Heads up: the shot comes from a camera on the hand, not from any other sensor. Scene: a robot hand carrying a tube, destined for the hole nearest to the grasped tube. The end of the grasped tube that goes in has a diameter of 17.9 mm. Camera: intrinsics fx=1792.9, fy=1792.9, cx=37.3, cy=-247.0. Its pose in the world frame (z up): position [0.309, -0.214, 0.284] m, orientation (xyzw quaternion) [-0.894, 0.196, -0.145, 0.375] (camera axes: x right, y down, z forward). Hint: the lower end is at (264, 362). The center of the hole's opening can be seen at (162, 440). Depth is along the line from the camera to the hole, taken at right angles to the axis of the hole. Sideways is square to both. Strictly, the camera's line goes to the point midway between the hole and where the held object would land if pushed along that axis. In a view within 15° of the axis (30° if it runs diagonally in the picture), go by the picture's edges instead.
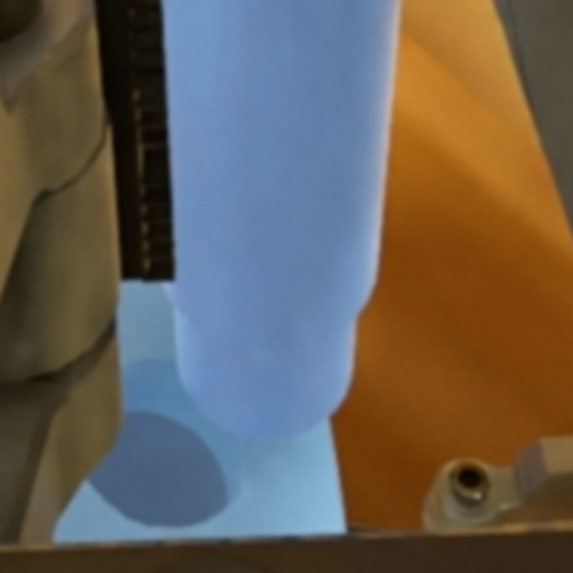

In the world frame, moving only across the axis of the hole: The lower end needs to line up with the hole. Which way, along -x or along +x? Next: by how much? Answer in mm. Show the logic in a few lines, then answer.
Move right ≈ -7.0 mm, along [0.64, -0.77, 0.00]
Move to the far side ≈ -6.2 mm, along [0.77, 0.64, 0.00]
x: -7.0 × 0.64 + -6.2 × 0.77 = -9.3 mm
=> 9.3 mm -x

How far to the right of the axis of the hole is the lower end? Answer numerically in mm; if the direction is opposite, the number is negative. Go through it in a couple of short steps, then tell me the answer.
Lower end at (264, 362), hole at (162, 440)
Gap along the axis ≈ 12.2 mm
Pushed straight in, it lands at (242, 418)
Its miss has a component of 67.3 px right
Scale that way ≈ 9.54 px/mm
Offset = 67.3 / 9.54 = 7.1 mm
=> 7.1

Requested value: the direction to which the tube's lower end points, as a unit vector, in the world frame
[0.15, -0.11, -0.98]

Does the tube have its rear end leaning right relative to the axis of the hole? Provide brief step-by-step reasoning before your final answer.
Lower end at (264, 362)
50 mm back along its center line: (268, 55)
If it were straight, that would be at (380, 68)
The difference has a component of 109.3 px left
At about 12.02 px/mm, that's 109.3 / 12.02 = 9.1 mm
Its rear end leans asin(9.1 / 50) = 10° that way, so its lower end points right
=> no

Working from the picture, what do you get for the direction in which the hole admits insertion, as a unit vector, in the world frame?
[0.00, 0.00, -1.00]

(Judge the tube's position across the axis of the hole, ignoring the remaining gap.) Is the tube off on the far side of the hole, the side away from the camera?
Yes

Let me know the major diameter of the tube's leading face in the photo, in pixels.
176

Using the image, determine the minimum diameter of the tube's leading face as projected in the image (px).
157

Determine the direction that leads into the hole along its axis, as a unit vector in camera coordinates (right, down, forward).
[-0.11, 0.73, 0.68]

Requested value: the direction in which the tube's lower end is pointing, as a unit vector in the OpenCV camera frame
[0.08, 0.75, 0.66]

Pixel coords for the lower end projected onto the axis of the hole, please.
(181, 384)

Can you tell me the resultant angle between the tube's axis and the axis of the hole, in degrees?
11
